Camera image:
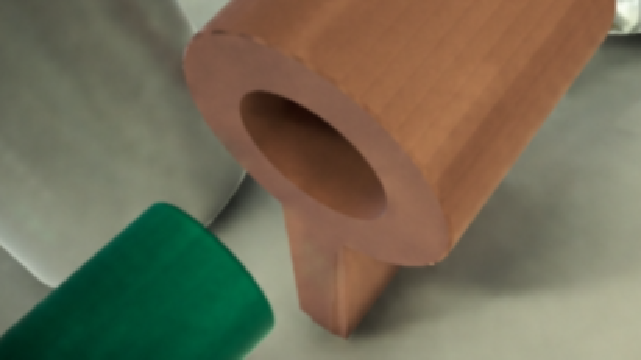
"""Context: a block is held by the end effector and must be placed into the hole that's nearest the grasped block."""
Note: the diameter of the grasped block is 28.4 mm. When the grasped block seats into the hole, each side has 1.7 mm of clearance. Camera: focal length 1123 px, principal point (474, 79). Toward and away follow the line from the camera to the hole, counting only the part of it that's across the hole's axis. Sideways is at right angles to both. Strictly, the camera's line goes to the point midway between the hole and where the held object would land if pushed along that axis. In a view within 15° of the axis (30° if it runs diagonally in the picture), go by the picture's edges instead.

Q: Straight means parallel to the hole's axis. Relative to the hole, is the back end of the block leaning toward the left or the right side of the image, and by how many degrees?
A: Toward the left side, 7 degrees

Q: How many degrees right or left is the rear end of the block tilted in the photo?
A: 7° left.

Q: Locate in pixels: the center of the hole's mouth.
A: (312, 157)

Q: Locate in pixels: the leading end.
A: (216, 264)

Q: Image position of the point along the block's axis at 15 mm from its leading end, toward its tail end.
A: (145, 330)

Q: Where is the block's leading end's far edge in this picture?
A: (204, 279)

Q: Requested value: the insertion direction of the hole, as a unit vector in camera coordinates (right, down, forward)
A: [0.54, -0.68, 0.50]

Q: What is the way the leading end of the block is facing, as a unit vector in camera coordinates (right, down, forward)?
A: [0.63, -0.61, 0.48]

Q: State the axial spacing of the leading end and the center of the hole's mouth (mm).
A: 25

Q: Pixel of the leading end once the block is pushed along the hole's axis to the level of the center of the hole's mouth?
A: (310, 155)
